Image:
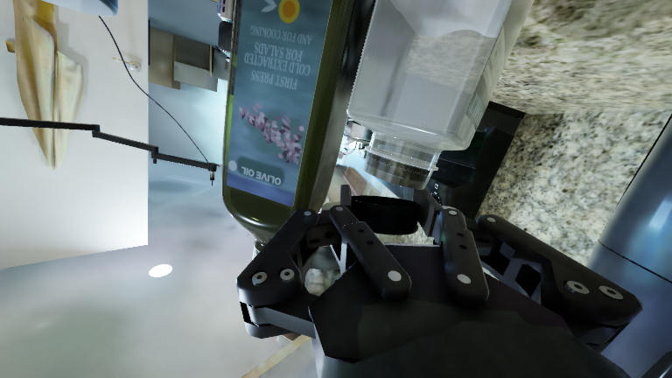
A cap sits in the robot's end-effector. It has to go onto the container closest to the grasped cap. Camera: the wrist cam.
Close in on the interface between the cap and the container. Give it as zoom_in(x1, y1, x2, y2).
zoom_in(330, 110, 460, 240)
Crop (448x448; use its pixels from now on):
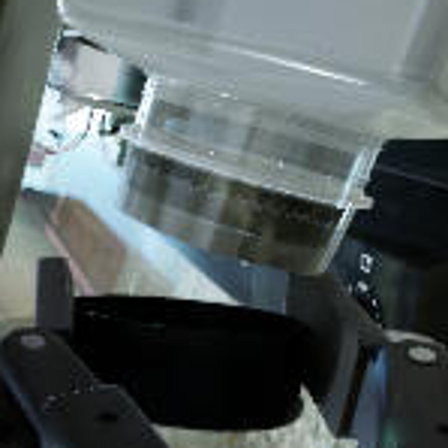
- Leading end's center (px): (182,311)
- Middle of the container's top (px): (216,235)
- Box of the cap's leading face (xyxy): [61, 294, 312, 334]
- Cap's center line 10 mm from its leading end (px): (178,354)
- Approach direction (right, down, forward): [0.24, -0.93, -0.27]
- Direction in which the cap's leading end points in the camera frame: [0.07, -0.99, -0.09]

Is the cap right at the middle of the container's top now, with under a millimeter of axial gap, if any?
No
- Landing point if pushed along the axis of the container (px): (207,238)
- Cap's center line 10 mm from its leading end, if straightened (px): (169,351)
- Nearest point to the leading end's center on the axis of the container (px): (192,305)

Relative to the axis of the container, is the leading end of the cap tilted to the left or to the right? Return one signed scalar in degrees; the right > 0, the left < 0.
-13

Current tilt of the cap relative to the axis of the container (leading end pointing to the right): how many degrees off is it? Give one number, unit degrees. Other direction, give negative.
-13

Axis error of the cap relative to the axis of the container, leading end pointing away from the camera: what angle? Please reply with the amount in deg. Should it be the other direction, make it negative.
8

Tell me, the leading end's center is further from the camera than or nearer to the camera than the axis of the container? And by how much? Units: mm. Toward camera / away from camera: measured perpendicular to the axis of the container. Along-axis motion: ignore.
Hard to tell from this view: probably between 17.0 mm nearer and 2.0 mm further. I'd look again from closer, or from another side.
